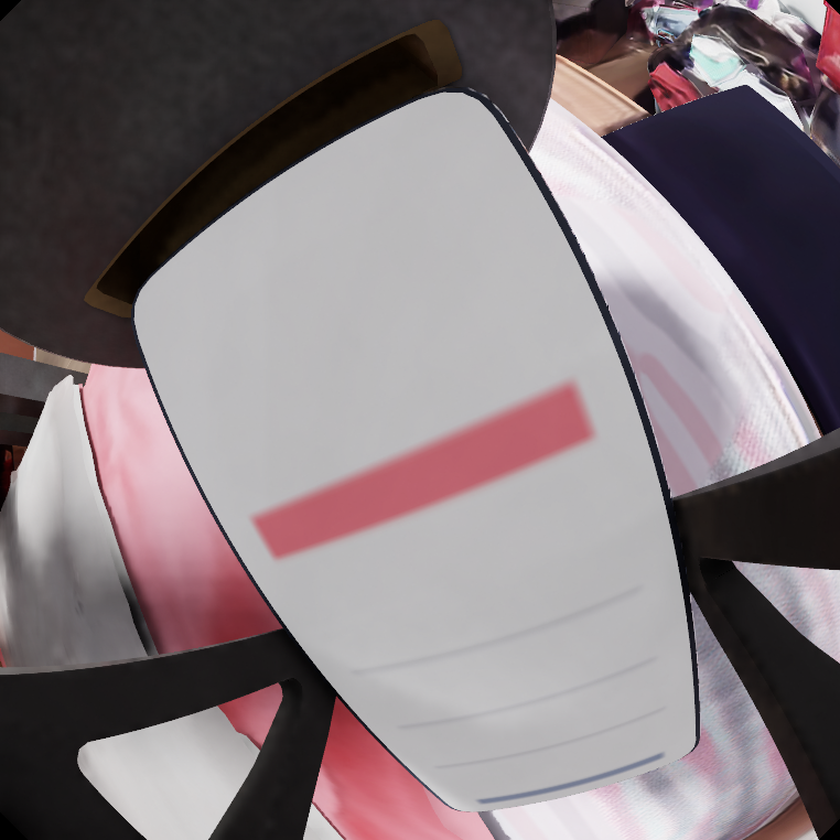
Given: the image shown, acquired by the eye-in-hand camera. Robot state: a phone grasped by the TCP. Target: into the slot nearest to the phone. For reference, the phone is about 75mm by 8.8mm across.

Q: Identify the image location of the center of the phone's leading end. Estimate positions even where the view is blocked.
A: [273, 185]

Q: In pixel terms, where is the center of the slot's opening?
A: [240, 175]

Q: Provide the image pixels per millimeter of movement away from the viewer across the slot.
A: 4.2

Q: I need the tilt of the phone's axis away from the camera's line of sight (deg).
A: 57 degrees

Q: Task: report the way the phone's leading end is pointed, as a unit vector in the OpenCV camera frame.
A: [-0.43, -0.90, -0.11]

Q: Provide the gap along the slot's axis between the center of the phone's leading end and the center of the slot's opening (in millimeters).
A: 7.5 mm

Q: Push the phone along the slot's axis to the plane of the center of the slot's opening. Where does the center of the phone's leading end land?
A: [266, 163]

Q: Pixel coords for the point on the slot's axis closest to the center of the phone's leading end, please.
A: [244, 198]

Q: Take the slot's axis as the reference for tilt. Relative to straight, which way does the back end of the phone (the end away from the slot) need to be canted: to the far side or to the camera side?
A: Camera side

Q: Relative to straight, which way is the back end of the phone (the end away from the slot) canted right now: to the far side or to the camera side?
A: Far side

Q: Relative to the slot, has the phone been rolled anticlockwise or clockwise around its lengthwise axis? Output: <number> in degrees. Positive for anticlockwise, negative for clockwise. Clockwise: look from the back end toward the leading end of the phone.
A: -1

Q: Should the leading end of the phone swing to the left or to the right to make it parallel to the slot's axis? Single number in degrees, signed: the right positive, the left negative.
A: 7

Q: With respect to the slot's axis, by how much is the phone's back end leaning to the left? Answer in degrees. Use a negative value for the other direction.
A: -7

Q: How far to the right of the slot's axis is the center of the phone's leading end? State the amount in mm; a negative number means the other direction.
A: 5.2

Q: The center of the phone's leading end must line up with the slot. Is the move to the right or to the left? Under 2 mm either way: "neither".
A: Left

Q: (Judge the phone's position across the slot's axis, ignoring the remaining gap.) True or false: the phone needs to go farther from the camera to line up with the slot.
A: True

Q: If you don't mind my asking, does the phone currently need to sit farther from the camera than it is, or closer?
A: farther
